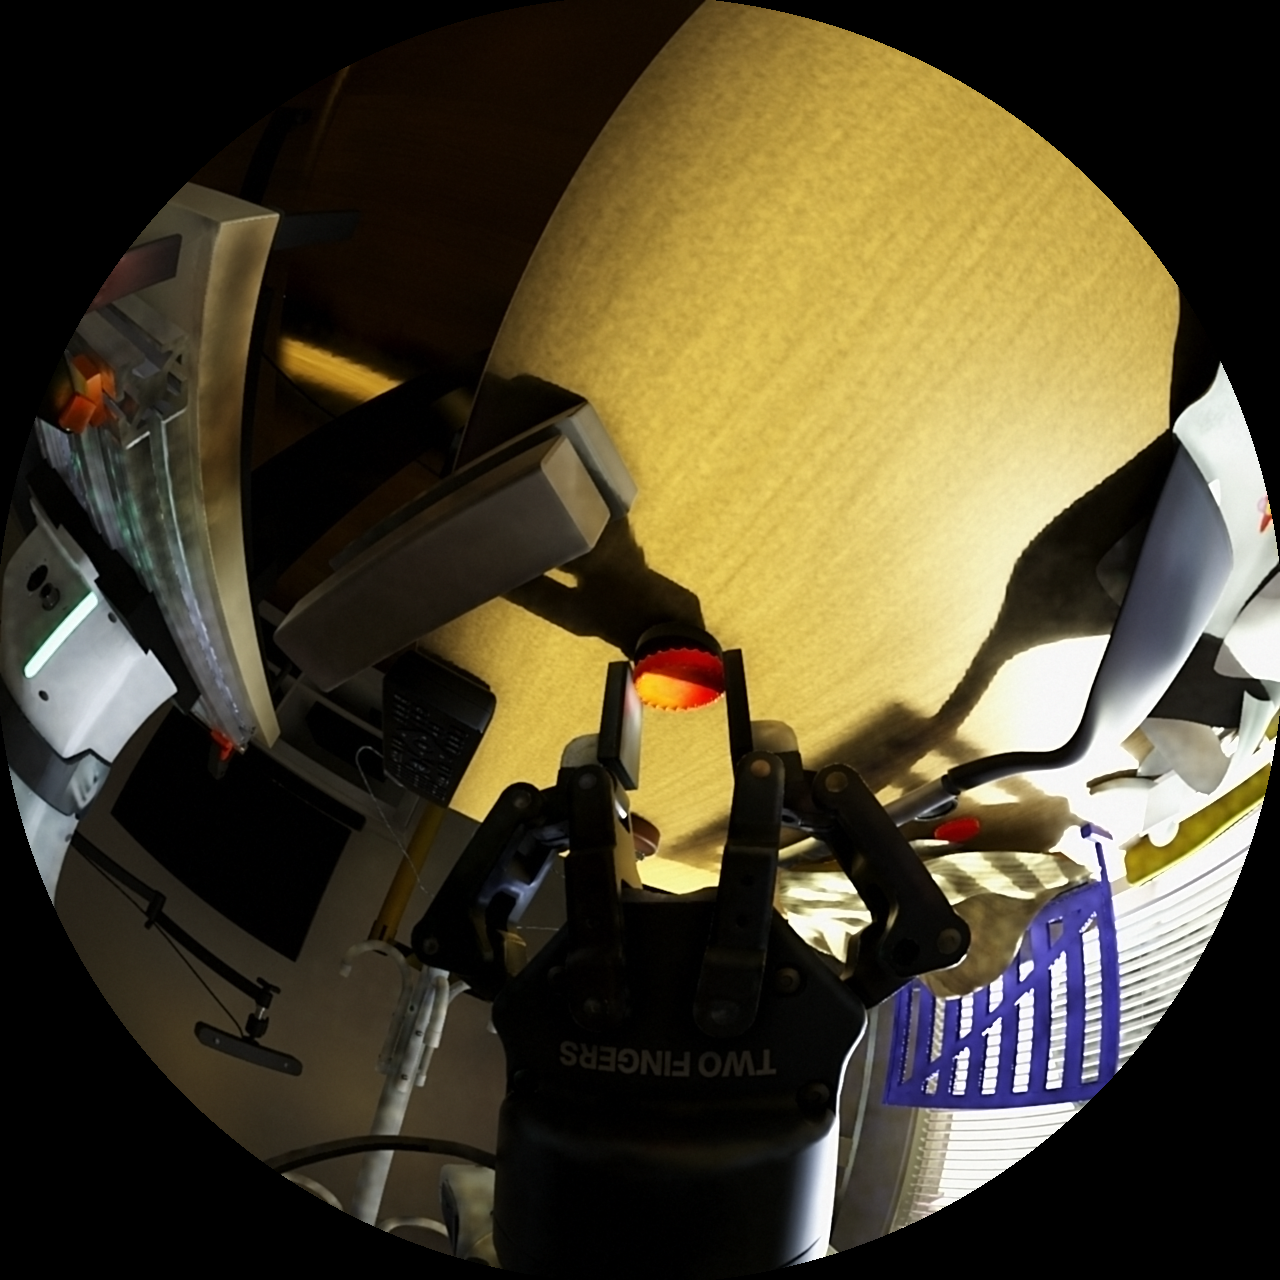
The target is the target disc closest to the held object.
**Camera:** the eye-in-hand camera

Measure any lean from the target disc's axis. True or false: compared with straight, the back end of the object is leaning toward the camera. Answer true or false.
false

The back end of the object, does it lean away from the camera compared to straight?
Yes

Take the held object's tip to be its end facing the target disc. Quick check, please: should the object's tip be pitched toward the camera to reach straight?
No

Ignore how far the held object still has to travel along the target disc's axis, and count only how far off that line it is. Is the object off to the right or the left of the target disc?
It's off to the right.

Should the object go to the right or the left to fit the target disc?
It should go to the left.

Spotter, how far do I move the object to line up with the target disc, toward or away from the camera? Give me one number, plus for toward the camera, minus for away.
-4.3 mm

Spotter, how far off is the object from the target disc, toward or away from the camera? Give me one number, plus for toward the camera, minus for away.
+4.3 mm

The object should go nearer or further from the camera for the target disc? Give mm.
Further, 4.3 mm.

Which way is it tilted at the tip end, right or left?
left
